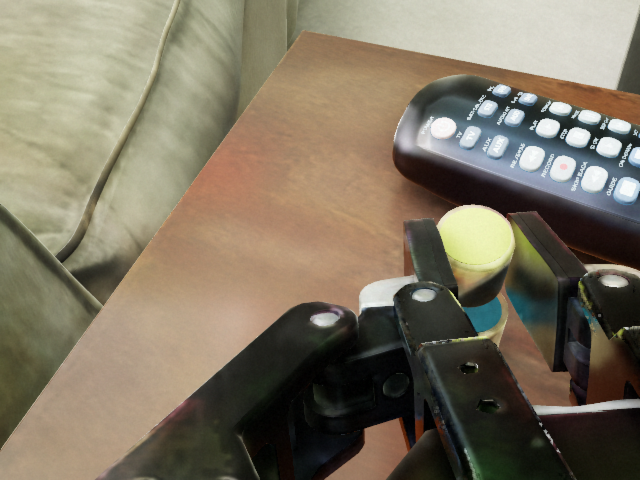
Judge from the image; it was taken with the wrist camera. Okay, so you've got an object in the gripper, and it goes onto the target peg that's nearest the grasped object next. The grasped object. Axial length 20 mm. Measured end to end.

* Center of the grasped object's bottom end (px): (466, 276)
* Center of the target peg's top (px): (474, 304)
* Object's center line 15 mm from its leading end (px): (473, 245)
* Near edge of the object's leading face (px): (458, 307)
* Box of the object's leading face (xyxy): [429, 246, 502, 308]
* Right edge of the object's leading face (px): (502, 285)
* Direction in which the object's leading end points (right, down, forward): [0.06, 0.54, 0.84]
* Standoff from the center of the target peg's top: 10 mm
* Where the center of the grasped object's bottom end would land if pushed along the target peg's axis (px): (460, 300)
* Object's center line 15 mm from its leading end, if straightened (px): (474, 236)

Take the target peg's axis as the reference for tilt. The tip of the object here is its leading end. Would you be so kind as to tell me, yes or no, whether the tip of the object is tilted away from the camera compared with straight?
Yes

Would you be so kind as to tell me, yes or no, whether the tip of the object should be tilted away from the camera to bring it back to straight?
No

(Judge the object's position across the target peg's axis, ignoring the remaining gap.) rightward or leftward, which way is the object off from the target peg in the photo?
leftward

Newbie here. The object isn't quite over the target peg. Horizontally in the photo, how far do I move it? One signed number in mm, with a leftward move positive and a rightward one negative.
-4 mm
